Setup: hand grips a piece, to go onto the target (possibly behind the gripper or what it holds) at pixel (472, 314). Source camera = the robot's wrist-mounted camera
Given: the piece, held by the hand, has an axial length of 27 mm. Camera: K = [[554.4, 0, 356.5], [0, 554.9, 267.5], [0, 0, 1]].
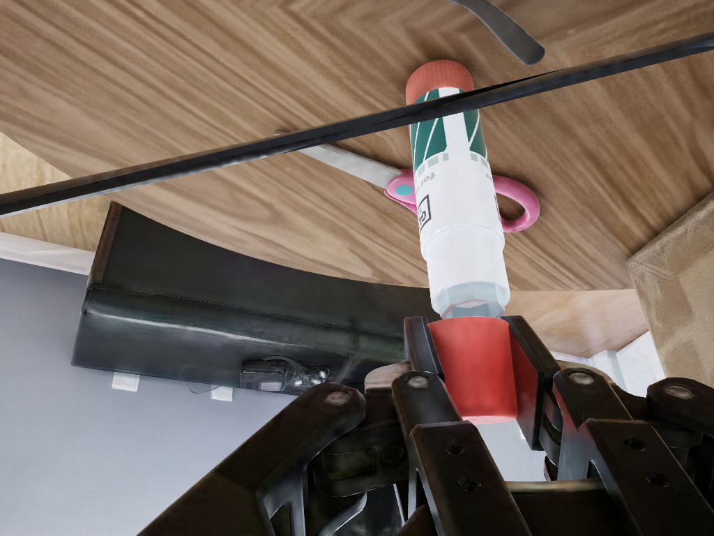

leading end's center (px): (464, 328)
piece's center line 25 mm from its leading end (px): (472, 415)
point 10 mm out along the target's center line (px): (477, 345)
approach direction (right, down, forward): [-0.02, -0.84, 0.54]
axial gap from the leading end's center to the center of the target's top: 3 mm
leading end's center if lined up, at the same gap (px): (473, 323)
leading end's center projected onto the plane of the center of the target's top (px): (462, 319)

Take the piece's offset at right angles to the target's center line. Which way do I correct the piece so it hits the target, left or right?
right

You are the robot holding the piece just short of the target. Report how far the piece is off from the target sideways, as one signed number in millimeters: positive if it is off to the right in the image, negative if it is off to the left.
-3 mm

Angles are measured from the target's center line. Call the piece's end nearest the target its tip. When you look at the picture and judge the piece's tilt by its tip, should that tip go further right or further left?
The tip should go further left.

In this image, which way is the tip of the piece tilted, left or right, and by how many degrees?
Right, 2 degrees

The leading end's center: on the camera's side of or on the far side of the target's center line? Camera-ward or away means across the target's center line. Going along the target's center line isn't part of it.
far side

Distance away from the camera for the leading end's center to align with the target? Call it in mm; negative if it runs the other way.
-3

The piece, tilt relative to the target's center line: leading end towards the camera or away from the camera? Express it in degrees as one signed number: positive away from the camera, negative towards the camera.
-11

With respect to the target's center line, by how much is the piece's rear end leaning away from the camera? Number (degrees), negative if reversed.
11
